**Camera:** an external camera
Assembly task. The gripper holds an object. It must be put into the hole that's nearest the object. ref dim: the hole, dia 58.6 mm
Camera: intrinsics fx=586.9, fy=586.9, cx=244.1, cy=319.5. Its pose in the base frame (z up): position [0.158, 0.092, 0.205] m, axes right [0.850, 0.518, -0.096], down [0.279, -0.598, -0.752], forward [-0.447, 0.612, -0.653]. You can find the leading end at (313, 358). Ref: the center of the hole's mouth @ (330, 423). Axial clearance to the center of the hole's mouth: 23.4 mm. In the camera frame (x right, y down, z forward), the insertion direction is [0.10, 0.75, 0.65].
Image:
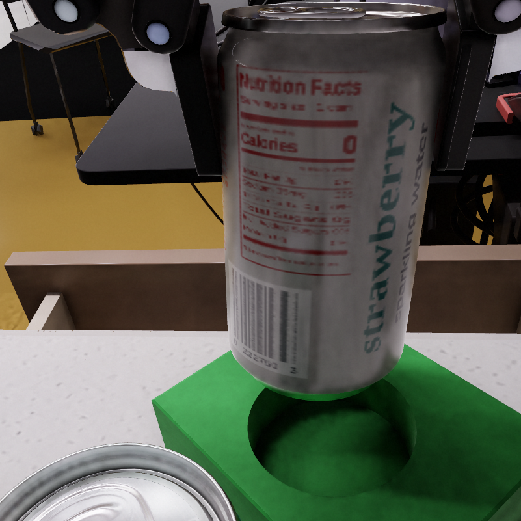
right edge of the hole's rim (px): (415, 423)
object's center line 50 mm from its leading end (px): (320, 219)
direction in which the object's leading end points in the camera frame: [0.02, 0.85, 0.53]
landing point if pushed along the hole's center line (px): (314, 403)
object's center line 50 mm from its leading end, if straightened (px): (310, 232)

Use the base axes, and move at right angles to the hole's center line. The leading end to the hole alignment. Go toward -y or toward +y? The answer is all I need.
-y

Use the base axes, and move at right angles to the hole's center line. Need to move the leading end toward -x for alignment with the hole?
no

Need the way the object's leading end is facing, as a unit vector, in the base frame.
[0.02, -0.17, -0.98]

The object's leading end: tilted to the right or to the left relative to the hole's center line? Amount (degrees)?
left, 4 degrees

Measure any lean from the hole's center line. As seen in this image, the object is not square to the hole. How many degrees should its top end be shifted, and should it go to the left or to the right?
4 degrees, to the left

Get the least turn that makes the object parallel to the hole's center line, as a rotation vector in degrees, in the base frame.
[10, 1, 0]

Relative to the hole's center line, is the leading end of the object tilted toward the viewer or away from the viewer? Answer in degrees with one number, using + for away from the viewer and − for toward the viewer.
-9

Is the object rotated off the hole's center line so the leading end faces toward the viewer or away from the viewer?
toward

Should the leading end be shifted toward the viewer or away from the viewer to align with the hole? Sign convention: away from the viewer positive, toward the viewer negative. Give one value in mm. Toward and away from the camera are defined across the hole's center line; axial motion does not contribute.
-9
